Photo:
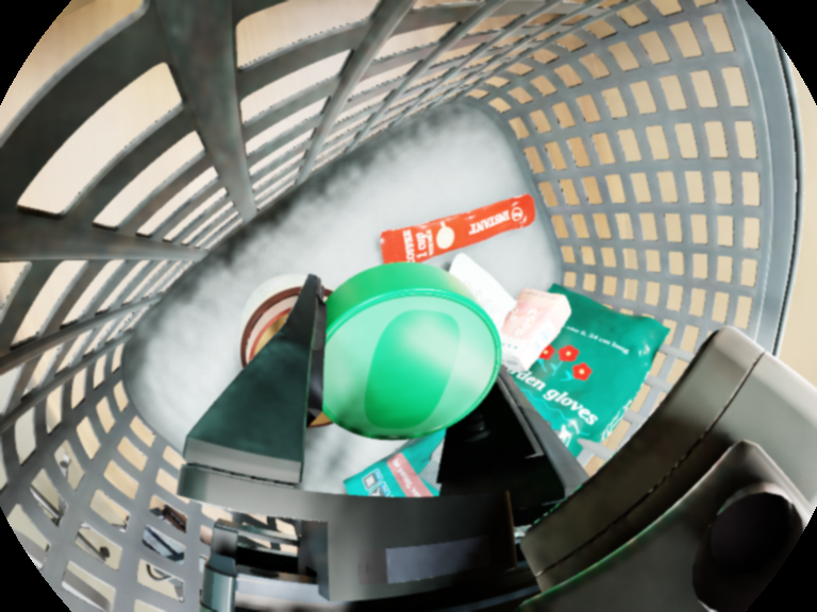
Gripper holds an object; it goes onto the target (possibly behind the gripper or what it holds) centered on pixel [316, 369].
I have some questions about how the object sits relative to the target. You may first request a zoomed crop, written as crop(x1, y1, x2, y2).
crop(140, 40, 580, 480)
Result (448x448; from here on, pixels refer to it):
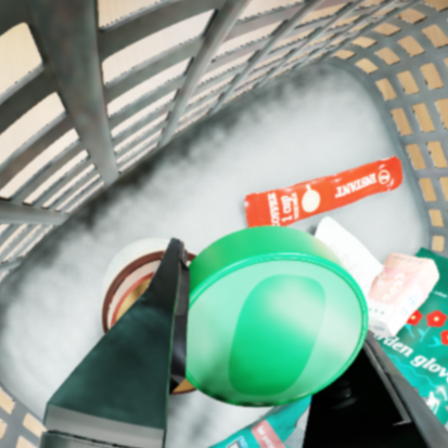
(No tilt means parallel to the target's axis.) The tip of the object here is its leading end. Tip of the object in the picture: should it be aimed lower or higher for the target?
lower
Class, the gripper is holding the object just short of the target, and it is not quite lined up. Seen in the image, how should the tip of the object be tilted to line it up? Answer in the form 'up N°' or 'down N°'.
down 15°
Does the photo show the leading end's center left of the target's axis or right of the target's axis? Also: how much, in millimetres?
29 mm right
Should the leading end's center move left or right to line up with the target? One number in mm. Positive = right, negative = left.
-29
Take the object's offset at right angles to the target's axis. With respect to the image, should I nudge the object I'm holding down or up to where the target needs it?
down
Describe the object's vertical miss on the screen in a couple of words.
Too far up
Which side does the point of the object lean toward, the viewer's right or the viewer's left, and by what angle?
The viewer's right, 17°
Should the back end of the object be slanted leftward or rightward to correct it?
It should be slanted rightward.
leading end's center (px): [264, 310]
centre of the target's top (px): [179, 335]
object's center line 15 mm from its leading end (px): [272, 335]
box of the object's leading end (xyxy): [174, 226, 348, 372]
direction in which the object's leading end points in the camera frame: [-0.19, -0.47, 0.86]
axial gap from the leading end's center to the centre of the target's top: 22 mm
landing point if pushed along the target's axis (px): [241, 294]
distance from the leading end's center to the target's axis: 32 mm
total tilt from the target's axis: 23 deg
